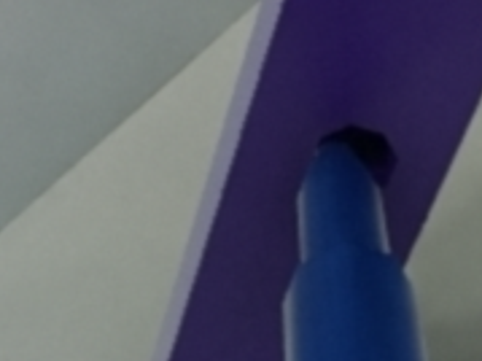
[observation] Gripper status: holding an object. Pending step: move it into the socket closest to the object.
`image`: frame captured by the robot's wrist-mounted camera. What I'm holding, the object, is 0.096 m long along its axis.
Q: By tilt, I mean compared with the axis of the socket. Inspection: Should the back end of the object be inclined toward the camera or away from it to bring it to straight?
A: The back end should be inclined 2.1° away from the camera.
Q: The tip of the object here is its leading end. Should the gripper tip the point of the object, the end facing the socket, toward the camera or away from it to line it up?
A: Toward the camera
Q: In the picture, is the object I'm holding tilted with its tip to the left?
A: Yes
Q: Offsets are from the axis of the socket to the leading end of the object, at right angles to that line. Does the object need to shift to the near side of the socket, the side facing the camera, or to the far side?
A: far
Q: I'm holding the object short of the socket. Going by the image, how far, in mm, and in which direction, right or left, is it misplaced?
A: 2.6 mm, left
